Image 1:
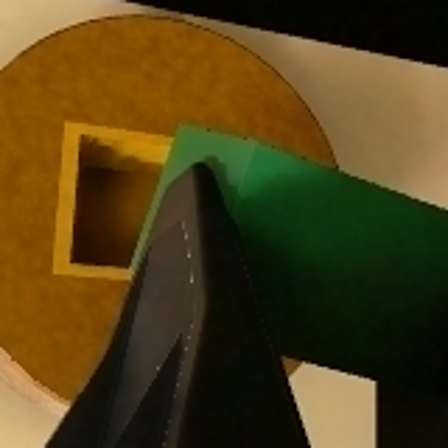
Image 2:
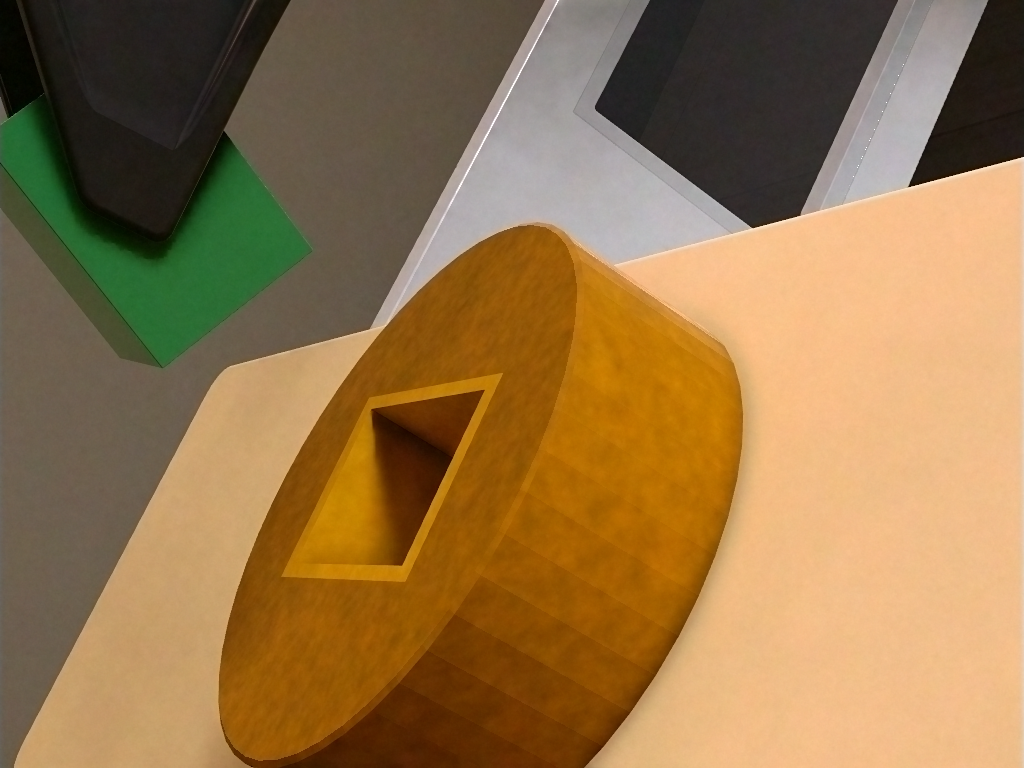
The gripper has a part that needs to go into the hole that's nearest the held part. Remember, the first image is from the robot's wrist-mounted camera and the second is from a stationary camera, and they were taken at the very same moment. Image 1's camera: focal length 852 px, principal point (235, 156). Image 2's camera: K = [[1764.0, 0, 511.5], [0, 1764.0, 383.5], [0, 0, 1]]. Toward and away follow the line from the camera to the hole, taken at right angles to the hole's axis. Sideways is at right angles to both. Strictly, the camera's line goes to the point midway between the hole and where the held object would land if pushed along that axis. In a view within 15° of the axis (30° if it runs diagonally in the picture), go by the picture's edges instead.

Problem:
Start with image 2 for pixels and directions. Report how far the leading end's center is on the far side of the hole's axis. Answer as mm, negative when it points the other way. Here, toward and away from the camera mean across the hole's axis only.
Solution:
+8
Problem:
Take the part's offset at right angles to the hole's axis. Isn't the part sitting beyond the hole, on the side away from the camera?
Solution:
Yes
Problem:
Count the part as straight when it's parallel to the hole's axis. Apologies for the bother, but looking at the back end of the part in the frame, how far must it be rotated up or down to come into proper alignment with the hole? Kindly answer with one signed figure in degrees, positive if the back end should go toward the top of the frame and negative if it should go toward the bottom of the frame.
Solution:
-21°
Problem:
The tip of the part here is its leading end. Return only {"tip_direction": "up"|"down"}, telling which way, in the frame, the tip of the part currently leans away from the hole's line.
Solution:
{"tip_direction": "down"}
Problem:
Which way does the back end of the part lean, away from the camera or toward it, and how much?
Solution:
Away from the camera, 4 degrees.
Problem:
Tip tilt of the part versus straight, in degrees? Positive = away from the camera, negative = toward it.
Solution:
-4°
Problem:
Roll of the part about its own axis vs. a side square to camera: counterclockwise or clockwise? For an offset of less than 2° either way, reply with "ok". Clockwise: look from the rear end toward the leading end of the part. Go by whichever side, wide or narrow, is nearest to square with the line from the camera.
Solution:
Counterclockwise
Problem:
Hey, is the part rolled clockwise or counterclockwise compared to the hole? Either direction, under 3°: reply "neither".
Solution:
Clockwise
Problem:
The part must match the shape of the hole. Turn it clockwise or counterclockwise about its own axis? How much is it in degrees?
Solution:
Counterclockwise, 11°
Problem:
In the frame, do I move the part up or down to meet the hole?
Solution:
down
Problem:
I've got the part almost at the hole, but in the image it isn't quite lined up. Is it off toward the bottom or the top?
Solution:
top
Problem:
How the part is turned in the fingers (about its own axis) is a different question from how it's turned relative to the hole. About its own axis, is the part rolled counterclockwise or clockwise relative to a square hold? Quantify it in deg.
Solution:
Clockwise, 1°
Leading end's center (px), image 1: (252, 227)
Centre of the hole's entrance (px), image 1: (166, 207)
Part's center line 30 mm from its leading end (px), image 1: (325, 263)
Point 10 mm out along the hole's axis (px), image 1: (182, 197)
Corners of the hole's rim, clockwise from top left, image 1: (80, 134), (252, 158), (250, 279), (70, 263)
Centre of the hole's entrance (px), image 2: (385, 480)
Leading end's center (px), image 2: (211, 307)
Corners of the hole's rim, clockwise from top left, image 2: (371, 408), (485, 389), (402, 565), (295, 563)
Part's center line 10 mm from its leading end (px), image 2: (168, 251)
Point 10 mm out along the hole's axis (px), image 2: (329, 448)
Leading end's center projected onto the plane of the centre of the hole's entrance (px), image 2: (400, 421)
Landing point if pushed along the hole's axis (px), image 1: (188, 258)
